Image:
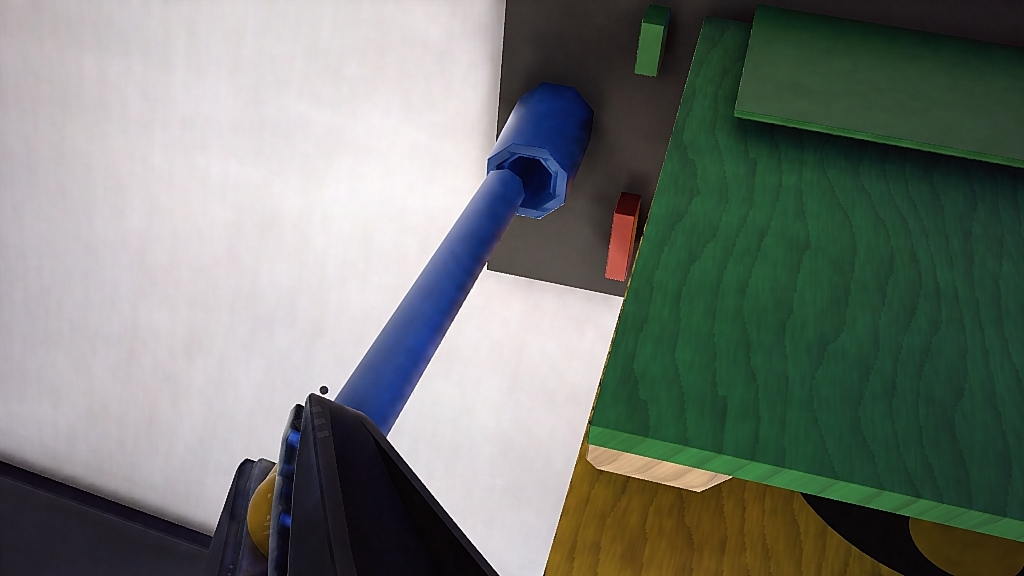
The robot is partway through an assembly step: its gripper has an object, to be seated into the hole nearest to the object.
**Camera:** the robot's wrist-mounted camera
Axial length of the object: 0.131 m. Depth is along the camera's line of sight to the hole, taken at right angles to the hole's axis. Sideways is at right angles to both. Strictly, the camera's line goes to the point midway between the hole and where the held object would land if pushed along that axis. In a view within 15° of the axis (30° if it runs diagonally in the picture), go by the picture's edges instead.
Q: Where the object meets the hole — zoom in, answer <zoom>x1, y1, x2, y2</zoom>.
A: <zoom>420, 120, 590, 290</zoom>
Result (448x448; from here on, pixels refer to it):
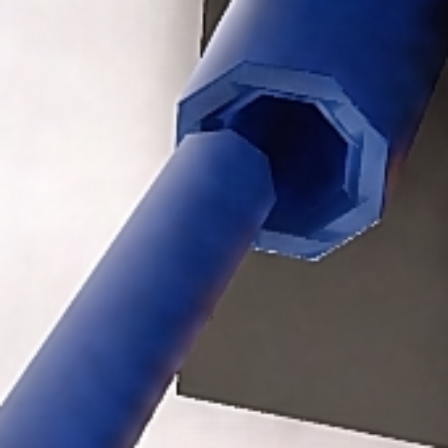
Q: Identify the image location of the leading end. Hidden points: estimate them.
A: [226, 172]
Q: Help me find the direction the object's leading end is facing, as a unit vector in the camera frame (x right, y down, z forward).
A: [0.20, -0.41, 0.89]
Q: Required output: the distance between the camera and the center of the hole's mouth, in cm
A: 26.7 cm
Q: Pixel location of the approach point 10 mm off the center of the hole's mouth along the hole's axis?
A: [251, 225]
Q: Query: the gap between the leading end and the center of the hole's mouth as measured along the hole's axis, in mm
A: 2.9 mm
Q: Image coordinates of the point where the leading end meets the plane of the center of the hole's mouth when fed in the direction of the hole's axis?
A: [235, 154]
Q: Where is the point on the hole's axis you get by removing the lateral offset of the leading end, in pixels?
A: [271, 180]
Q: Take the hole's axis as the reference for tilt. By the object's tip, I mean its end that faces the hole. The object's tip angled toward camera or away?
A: away
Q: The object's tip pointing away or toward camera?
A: away
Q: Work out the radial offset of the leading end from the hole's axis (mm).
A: 3.8 mm
